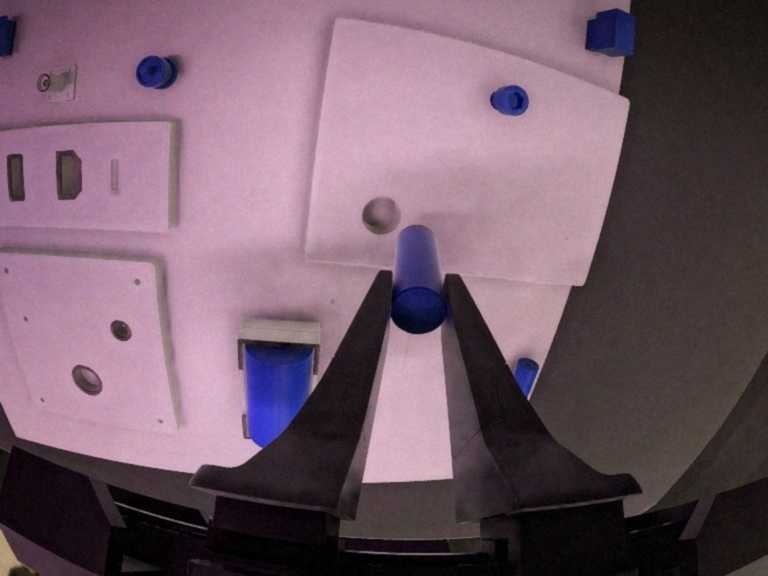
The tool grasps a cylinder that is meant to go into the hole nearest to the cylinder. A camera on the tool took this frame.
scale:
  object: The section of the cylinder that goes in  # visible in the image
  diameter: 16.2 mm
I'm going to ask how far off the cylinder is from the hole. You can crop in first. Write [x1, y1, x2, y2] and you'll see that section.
[310, 90, 520, 300]
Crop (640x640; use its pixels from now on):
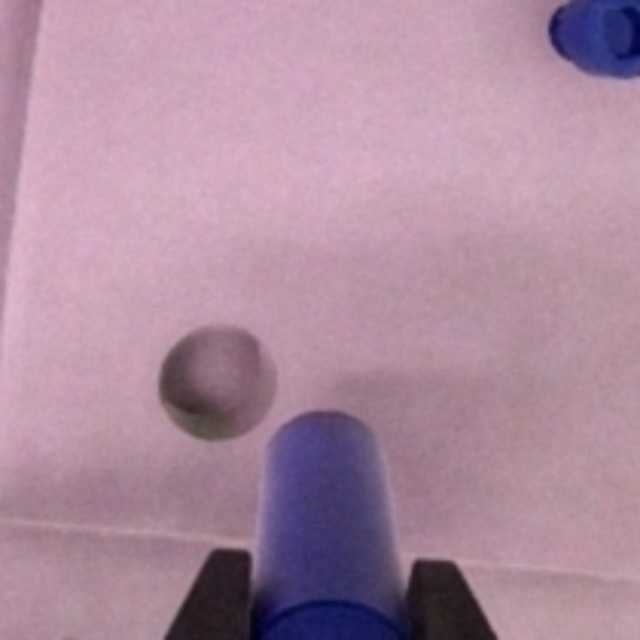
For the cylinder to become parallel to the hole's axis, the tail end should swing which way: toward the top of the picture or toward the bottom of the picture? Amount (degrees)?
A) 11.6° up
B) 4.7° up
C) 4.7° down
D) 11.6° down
B
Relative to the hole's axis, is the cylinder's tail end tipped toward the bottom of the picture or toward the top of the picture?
down
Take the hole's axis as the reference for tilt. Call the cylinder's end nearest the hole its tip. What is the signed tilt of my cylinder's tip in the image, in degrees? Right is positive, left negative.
12.7°
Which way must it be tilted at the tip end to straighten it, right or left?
left
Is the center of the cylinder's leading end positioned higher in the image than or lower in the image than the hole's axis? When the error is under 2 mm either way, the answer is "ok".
lower
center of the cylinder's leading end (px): (324, 467)
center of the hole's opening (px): (218, 383)
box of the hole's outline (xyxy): [159, 325, 277, 440]
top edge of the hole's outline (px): (218, 325)
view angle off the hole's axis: 16.4°
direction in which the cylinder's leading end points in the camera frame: [0.07, -0.49, 0.87]
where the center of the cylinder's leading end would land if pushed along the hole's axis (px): (292, 425)
